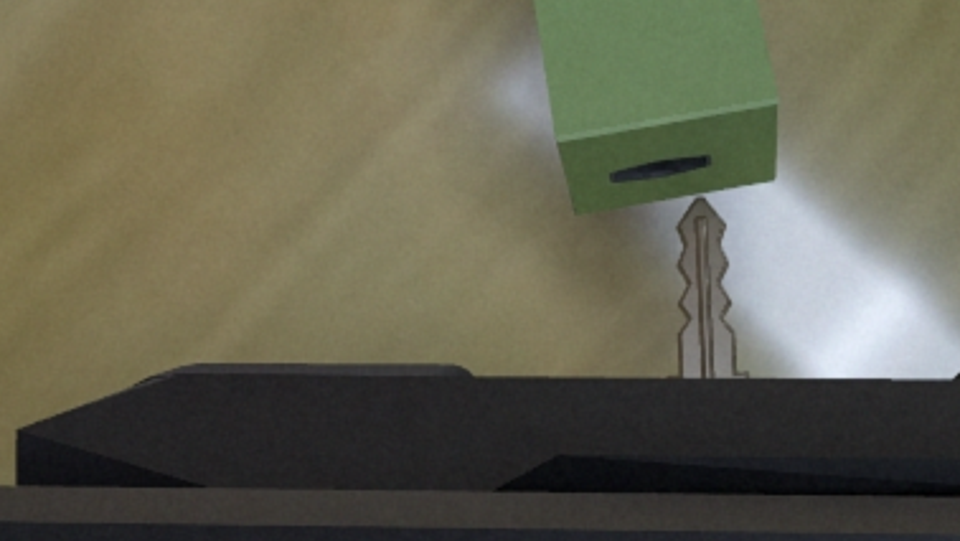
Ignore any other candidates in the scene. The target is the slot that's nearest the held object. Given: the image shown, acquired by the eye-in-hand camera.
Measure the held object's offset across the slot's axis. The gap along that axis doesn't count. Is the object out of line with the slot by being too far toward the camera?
No
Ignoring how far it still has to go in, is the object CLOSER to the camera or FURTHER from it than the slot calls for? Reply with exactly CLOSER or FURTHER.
FURTHER
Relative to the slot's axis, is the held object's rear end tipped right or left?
left
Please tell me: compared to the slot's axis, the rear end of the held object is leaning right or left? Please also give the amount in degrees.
left, 8°
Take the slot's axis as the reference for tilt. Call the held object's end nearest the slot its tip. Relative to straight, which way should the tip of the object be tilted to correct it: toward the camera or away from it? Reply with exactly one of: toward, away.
away
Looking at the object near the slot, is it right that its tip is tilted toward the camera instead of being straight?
Yes
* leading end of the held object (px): (699, 198)
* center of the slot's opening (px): (660, 169)
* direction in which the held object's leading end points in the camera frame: [-0.03, -0.96, 0.28]
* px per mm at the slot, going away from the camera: 4.6
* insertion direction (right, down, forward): [-0.15, -0.90, 0.41]
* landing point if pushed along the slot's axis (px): (695, 175)
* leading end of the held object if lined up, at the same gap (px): (664, 192)
